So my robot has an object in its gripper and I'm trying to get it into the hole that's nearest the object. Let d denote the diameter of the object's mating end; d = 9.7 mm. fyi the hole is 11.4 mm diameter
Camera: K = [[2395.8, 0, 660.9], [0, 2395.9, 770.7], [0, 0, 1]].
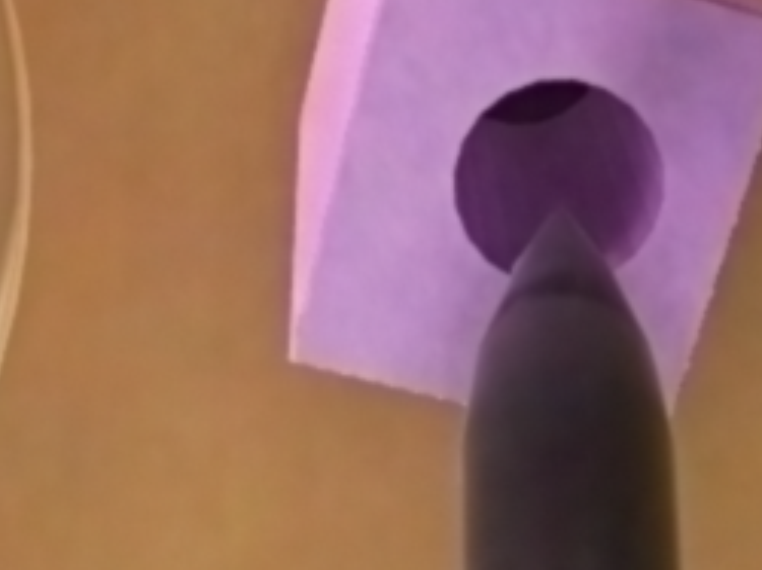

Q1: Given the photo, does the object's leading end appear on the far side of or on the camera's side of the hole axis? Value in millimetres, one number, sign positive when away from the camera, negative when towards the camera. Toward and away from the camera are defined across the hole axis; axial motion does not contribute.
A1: 0.0
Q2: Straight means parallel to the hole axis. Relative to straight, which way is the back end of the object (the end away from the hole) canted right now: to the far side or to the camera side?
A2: Far side
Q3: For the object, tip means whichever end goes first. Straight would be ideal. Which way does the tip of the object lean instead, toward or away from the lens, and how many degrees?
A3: Toward the lens, 8°
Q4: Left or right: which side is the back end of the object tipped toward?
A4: Left
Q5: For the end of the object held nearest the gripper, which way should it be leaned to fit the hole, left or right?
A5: right
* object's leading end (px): (560, 224)
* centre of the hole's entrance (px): (559, 185)
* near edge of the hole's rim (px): (532, 82)
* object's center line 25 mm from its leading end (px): (569, 490)
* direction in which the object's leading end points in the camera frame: [-0.05, -0.64, 0.76]
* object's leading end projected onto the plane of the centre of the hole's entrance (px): (551, 188)
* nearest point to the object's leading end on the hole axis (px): (568, 221)
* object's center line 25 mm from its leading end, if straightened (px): (606, 406)
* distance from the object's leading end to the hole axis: 0.5 mm
